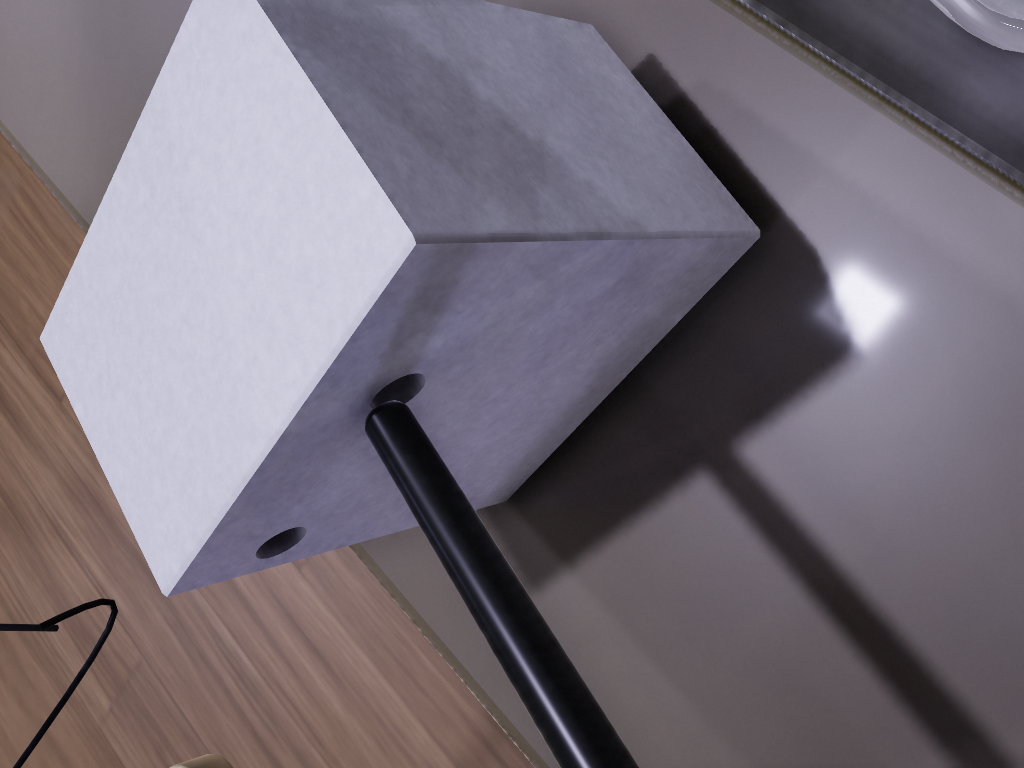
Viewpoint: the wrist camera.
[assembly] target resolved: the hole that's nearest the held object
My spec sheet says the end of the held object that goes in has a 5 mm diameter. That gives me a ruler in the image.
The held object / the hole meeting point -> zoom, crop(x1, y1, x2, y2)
crop(220, 260, 630, 670)
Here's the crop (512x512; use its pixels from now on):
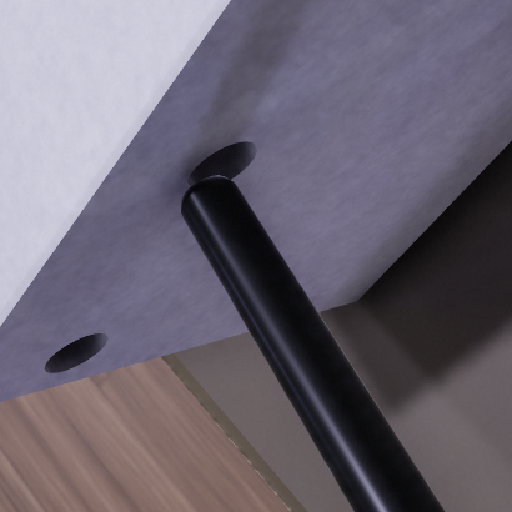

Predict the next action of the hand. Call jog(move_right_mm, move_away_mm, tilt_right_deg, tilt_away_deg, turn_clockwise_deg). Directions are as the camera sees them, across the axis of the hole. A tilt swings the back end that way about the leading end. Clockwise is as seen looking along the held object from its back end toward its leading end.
jog(2.1, 0.7, 0, 8, 0)
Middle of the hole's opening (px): (222, 166)
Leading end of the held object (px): (203, 190)
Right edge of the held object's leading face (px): (230, 174)
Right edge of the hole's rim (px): (256, 145)
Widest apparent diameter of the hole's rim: 79 px
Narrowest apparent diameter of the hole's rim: 31 px
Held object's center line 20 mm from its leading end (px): (338, 411)
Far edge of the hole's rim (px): (230, 179)
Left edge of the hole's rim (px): (188, 187)
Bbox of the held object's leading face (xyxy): [175, 169, 230, 211]
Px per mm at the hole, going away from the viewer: 5.3
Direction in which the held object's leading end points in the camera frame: [-0.51, -0.72, 0.47]
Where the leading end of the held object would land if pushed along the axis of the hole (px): (195, 178)
